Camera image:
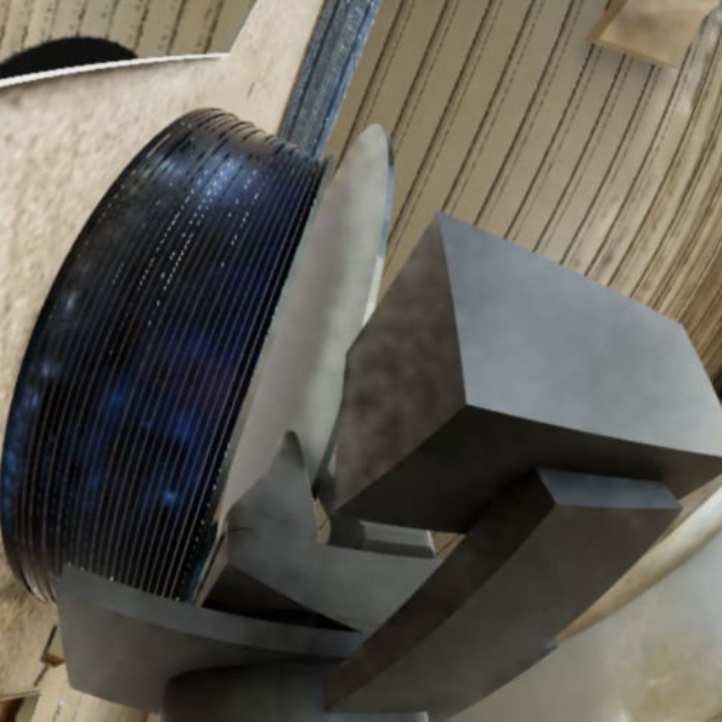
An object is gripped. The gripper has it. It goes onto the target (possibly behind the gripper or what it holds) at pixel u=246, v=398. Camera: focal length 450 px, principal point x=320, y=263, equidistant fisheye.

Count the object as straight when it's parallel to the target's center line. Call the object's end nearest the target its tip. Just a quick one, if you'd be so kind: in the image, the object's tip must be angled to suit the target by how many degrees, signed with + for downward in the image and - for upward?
-2°
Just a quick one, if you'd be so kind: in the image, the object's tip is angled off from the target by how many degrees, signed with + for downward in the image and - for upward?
+2°
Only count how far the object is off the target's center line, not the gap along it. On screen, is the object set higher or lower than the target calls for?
higher
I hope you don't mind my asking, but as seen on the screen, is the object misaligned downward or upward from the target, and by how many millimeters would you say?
Upward, 23 mm
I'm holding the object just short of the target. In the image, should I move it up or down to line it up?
down
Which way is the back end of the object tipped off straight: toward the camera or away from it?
The back end is tipped away from the camera.
